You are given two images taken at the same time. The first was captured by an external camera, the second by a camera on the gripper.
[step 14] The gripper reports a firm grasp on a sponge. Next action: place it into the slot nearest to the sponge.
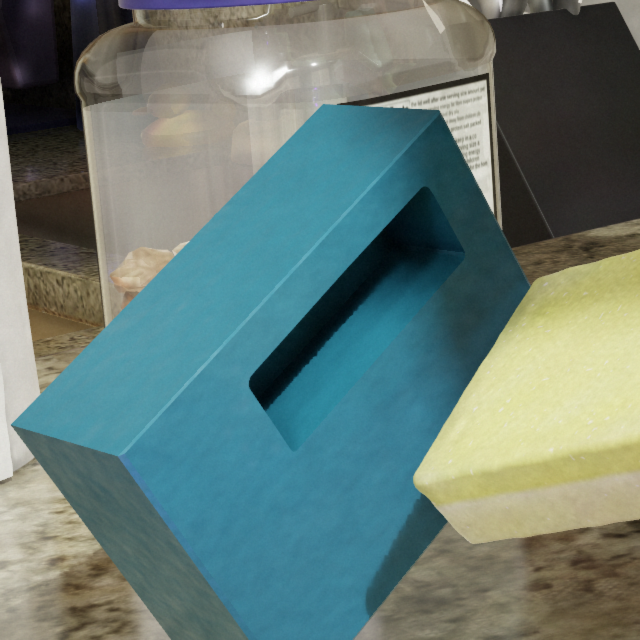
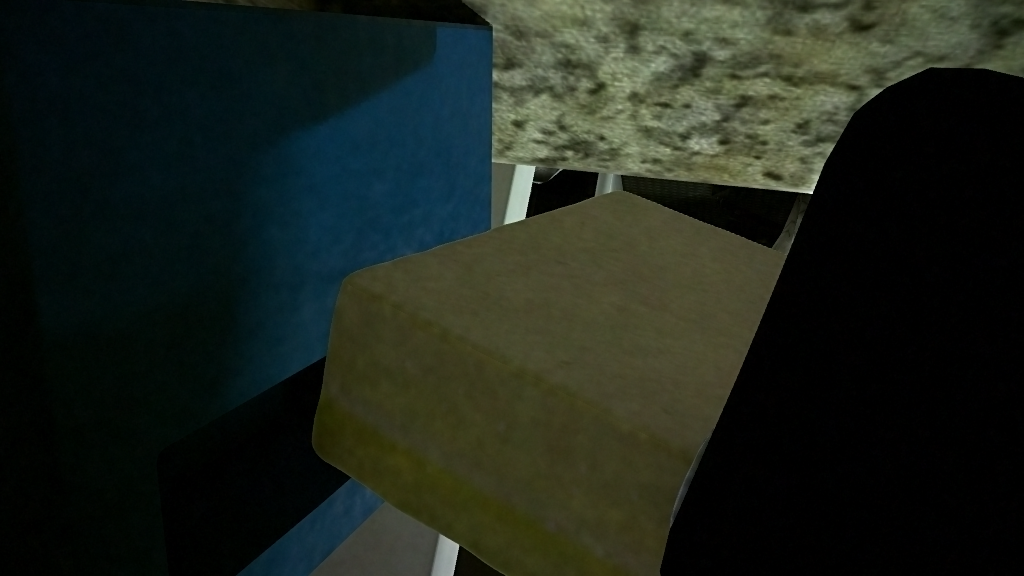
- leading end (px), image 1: [500, 406]
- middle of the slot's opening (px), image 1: [361, 315]
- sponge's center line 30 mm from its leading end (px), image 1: [593, 384]
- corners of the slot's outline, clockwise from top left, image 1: [426, 180], [467, 256], [293, 455], [245, 380]
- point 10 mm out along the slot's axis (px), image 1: [390, 320]
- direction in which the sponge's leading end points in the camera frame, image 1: [-0.61, 0.19, 0.77]
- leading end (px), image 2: [488, 291]
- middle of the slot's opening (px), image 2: [326, 429]
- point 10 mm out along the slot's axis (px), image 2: [382, 439]
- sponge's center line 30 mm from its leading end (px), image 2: [691, 392]
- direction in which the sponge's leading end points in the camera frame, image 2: [-0.83, -0.40, 0.40]
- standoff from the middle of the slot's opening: 28 mm
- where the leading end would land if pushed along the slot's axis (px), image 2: [309, 270]
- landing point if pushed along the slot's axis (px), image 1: [414, 388]
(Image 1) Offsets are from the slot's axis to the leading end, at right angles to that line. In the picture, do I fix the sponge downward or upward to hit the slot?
Fix it upward in the picture.
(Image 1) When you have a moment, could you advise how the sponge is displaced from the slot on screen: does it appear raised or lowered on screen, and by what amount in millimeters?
Lowered, 15 mm
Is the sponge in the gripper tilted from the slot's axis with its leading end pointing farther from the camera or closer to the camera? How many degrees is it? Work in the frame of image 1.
farther, 6°
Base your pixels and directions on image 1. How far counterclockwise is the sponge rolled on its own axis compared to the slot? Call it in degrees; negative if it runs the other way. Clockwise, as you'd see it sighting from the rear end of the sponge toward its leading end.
1
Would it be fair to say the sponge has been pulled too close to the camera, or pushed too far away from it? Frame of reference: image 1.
pushed
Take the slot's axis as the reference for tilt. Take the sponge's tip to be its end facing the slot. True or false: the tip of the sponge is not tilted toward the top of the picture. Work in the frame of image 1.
True
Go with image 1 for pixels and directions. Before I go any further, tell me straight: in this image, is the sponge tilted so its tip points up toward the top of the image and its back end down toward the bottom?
No
